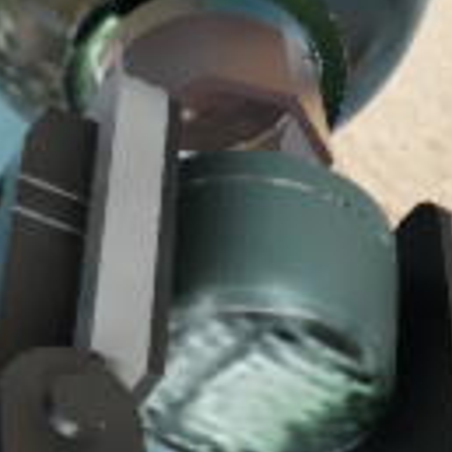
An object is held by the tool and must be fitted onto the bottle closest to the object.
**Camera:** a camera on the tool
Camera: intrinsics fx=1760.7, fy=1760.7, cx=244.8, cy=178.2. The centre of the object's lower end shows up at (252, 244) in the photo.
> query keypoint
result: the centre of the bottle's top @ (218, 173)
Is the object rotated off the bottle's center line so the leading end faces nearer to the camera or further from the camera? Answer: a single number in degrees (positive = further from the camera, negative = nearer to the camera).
-12.3
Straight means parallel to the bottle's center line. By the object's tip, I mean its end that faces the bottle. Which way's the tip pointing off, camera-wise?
Toward the camera.
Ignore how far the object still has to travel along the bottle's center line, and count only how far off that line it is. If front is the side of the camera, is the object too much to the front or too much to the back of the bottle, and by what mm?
Too much to the back, 4 mm.
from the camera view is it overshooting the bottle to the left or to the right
to the right
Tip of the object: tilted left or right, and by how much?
Right by 9.7°
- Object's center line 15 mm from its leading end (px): (242, 365)
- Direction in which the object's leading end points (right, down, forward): [0.06, -0.75, 0.66]
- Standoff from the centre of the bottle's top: 8 mm
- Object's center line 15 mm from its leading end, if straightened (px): (266, 341)
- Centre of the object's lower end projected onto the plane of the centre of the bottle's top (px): (245, 199)
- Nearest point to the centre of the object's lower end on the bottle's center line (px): (224, 218)
